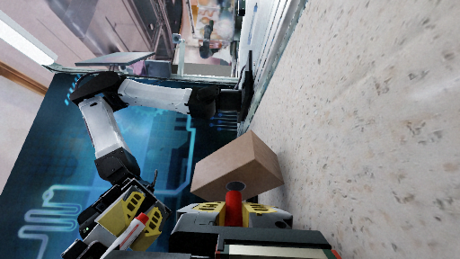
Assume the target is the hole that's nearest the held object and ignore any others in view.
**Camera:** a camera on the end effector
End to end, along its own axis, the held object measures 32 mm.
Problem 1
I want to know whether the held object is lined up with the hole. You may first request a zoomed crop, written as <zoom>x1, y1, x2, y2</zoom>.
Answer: <zoom>170, 150, 270, 250</zoom>
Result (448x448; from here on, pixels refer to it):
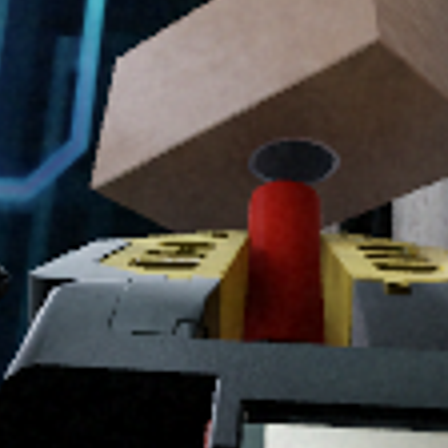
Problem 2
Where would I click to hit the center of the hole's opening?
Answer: [293, 162]
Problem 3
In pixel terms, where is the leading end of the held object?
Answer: [285, 201]
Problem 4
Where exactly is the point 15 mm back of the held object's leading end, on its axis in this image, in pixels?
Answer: [284, 268]
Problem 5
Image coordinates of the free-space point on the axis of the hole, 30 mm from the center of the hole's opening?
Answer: [296, 299]
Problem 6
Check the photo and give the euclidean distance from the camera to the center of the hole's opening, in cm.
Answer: 18.2 cm
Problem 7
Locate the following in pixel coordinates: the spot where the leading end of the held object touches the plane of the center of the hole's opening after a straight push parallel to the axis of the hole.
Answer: [285, 160]
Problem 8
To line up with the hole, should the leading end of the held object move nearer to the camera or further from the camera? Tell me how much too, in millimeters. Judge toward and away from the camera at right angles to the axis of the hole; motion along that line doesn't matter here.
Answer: 1.1 mm further
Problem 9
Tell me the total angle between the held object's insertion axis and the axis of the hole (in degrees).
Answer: 6
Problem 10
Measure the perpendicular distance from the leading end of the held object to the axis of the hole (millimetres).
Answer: 2.3
